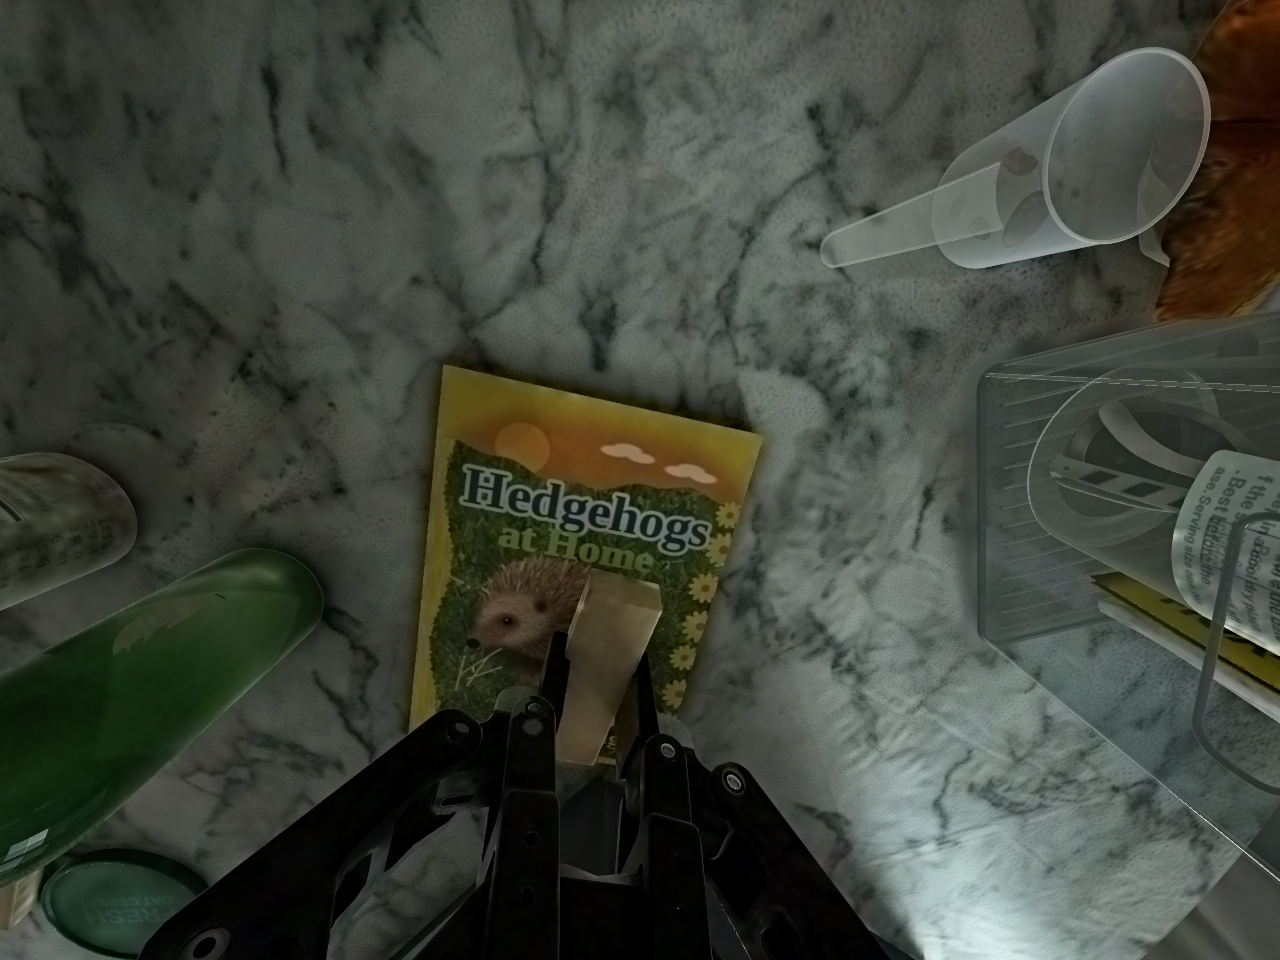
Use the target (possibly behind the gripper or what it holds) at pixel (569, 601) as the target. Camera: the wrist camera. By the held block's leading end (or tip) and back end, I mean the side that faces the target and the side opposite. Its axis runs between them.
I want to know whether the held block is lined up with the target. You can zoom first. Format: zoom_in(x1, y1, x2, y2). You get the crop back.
zoom_in(100, 120, 860, 880)
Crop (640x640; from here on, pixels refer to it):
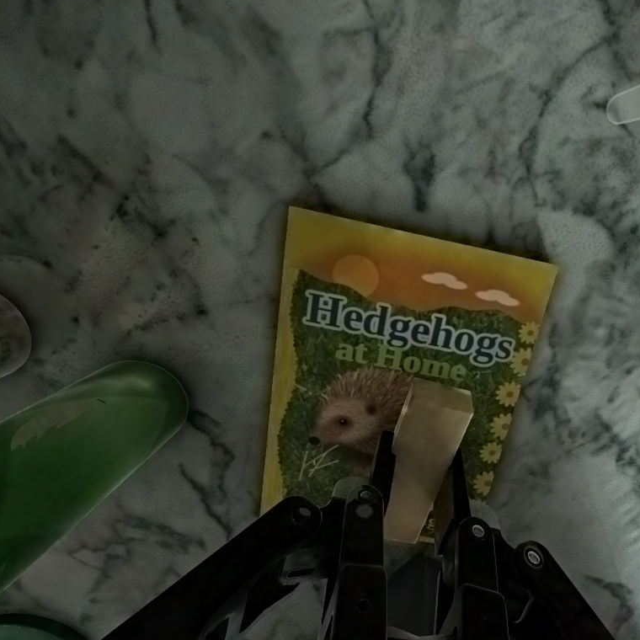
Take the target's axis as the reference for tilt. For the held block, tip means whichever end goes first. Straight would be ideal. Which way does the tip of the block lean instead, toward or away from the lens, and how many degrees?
Toward the lens, 4°
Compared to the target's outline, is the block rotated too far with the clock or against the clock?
with
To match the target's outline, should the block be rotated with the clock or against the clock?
against
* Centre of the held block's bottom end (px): (415, 450)
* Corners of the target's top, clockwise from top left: (288, 204), (559, 265), (472, 548), (258, 521)
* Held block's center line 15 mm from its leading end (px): (413, 477)
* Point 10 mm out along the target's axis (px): (393, 415)
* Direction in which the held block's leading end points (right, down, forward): [-0.05, -0.35, 0.93]
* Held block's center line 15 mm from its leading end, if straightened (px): (413, 475)
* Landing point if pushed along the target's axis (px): (419, 406)
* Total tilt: 4 degrees
